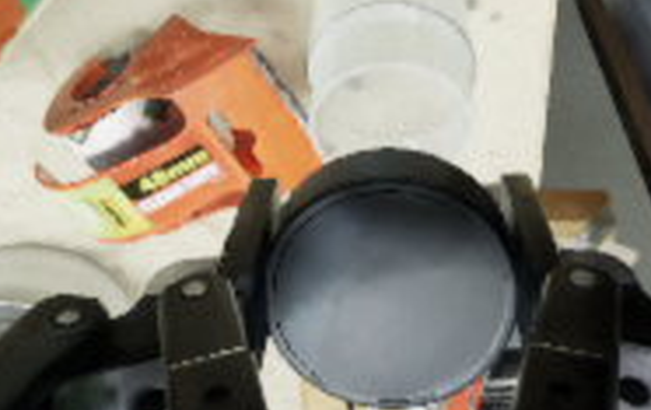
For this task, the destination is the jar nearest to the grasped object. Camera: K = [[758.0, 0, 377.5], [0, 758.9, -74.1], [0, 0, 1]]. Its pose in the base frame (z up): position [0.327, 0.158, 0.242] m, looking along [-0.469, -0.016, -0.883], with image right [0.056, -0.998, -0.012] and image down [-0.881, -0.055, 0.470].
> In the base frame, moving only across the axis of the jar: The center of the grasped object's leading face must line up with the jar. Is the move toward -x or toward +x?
+x
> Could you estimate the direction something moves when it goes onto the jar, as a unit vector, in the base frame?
[0.00, 0.00, -1.00]
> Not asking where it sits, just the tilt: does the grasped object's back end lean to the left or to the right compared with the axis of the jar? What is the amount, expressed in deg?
0 deg
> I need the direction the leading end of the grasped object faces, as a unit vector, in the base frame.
[-0.30, -0.03, -0.95]
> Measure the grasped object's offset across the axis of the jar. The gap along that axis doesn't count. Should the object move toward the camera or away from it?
toward
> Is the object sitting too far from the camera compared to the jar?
Yes
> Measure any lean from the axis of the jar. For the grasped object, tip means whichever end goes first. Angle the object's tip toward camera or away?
toward
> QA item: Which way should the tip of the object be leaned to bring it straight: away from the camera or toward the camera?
The tip should be leaned 18° toward the camera.
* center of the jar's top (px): (391,128)
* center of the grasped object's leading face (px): (390,260)
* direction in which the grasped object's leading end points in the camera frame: [0.02, -0.18, 0.98]
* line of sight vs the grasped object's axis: 34 deg
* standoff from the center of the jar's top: 33.2 mm
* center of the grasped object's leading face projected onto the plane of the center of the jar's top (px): (390,144)
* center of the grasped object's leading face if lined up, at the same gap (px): (392,242)
